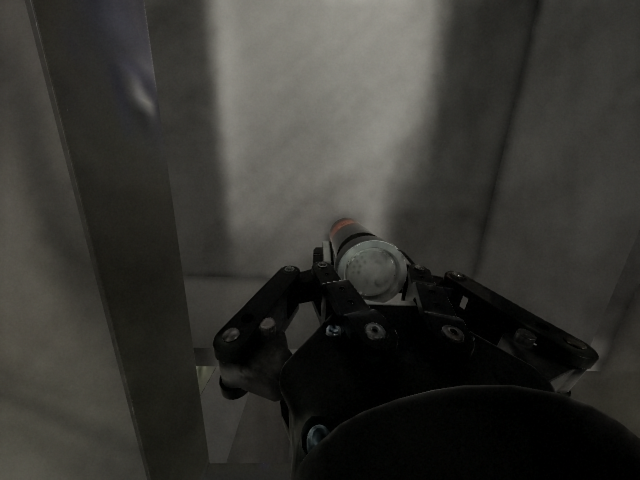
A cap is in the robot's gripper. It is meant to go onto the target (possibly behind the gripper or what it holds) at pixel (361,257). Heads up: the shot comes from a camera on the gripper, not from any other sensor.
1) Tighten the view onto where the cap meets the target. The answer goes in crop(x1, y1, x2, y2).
crop(300, 200, 440, 340)
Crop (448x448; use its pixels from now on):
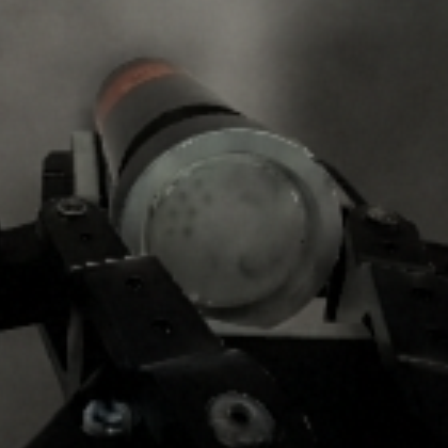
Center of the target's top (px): [198, 182]
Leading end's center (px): [213, 213]
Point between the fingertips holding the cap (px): [177, 166]
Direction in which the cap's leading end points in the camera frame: [-0.02, -0.25, 0.97]
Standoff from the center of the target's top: 33.6 mm
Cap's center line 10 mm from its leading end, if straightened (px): [226, 233]
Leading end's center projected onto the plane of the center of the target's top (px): [181, 162]

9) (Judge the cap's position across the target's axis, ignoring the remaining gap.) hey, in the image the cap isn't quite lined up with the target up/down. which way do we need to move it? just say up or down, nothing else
down

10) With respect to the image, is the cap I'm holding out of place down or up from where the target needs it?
up

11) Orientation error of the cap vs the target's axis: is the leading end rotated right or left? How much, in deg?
0°

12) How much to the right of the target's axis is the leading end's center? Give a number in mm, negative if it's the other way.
-4.4

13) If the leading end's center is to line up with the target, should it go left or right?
Right
